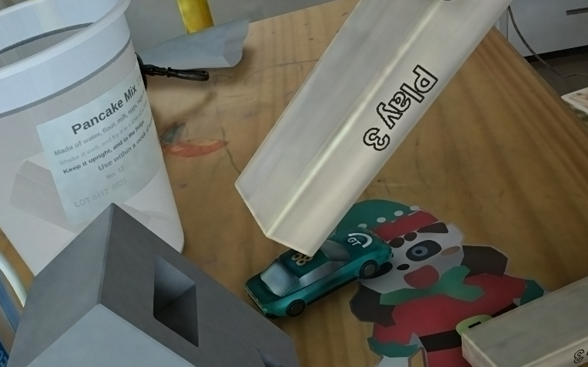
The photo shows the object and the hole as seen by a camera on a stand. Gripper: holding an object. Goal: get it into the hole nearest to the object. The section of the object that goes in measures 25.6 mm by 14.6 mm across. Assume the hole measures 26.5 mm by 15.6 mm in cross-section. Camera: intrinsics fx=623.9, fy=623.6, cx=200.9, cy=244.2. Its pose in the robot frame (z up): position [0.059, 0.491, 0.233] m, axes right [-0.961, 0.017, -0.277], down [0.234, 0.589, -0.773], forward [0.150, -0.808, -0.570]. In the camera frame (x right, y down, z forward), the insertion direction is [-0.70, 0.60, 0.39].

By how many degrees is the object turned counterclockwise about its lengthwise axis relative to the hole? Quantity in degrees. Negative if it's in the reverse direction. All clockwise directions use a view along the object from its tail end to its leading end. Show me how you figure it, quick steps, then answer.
Across its leading end, its midline runs from (247, 208) to (293, 230)
Matched to the hole, that would run from (246, 206) to (294, 232)
So it's rolled about 8° counterclockwise
Final answer: 8
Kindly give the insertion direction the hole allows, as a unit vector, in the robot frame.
[0.87, 0.02, -0.49]
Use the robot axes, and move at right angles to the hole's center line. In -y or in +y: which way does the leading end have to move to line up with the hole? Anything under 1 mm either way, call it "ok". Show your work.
Move down in the image ≈ 0.2 mm, along [-0.43, 0.50, -0.75]
Move away from the camera ≈ -0.1 mm, along [-0.23, -0.87, -0.45]
y: 0.2 × 0.5 + -0.1 × -0.87 = 0.2 mm
Final answer: ok
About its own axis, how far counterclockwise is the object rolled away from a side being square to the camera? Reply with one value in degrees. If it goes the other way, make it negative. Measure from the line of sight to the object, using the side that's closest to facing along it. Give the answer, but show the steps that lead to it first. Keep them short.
Across its leading end, its midline runs from (247, 208) to (293, 230)
Square to the camera, that would run from (246, 202) to (295, 237)
So it's rolled about 34° counterclockwise
Final answer: 34
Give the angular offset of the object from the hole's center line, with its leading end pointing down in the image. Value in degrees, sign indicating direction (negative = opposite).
14
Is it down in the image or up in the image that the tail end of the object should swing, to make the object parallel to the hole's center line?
down
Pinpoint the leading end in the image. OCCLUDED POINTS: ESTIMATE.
(270, 220)
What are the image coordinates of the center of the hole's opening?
(176, 298)
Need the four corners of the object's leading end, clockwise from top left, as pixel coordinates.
(232, 184), (275, 205), (312, 259), (264, 237)
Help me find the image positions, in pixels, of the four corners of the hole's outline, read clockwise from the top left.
(155, 252), (195, 282), (198, 348), (152, 317)
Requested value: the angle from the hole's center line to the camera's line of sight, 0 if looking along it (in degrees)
62 deg
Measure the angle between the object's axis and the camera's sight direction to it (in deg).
75 deg
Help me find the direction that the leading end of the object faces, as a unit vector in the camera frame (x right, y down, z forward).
[-0.53, 0.77, 0.36]
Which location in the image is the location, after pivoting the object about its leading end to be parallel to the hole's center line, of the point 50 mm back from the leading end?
(445, 76)
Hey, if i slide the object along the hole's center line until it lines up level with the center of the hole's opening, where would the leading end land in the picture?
(175, 297)
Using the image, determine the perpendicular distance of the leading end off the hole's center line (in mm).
0.2 mm
